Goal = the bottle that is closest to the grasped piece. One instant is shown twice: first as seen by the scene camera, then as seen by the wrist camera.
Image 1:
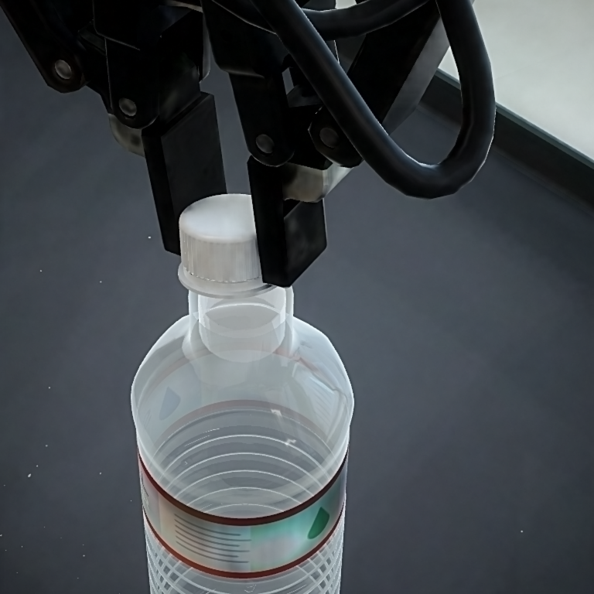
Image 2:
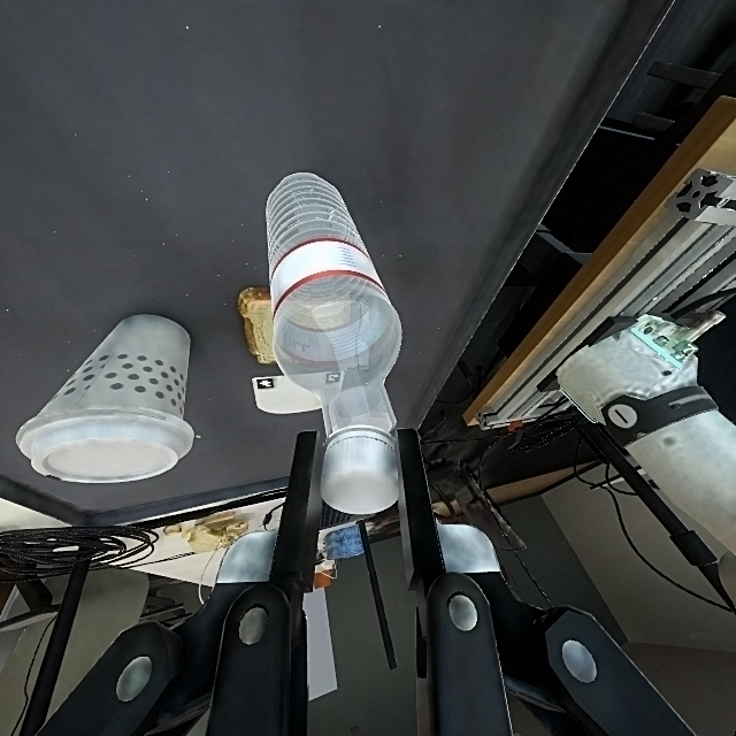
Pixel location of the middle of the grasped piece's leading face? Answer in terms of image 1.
[233, 273]
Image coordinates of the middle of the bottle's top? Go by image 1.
[242, 295]
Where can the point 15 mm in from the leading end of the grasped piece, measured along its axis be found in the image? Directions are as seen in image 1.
[230, 219]
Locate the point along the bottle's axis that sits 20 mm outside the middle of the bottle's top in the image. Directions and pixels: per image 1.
[242, 243]
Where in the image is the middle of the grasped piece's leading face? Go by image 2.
[361, 451]
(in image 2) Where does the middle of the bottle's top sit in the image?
[364, 433]
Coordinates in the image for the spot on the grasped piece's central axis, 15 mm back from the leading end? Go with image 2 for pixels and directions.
[360, 490]
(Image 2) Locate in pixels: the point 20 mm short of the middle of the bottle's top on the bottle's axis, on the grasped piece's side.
[379, 487]
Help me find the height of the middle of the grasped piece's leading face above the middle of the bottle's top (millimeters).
6 mm
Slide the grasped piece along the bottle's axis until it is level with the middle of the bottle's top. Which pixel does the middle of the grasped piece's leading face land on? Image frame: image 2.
[356, 434]
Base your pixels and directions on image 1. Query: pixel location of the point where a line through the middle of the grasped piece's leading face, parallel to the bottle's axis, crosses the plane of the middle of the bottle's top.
[233, 290]
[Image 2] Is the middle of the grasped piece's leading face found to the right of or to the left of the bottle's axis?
Left
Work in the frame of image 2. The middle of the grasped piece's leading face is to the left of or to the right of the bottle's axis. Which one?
Left
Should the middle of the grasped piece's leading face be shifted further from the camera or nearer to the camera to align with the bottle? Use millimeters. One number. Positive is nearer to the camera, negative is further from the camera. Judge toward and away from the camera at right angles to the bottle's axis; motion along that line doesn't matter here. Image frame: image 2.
0
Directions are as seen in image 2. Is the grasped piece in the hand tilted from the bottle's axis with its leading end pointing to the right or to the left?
Right
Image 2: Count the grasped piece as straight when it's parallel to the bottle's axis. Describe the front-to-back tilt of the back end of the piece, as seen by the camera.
Leaning toward the camera
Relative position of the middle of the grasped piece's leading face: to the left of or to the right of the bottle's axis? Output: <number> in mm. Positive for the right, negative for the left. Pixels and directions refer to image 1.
-2
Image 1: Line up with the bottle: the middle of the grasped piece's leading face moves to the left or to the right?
Right
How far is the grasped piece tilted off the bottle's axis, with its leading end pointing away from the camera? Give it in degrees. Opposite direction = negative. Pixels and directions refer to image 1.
-22
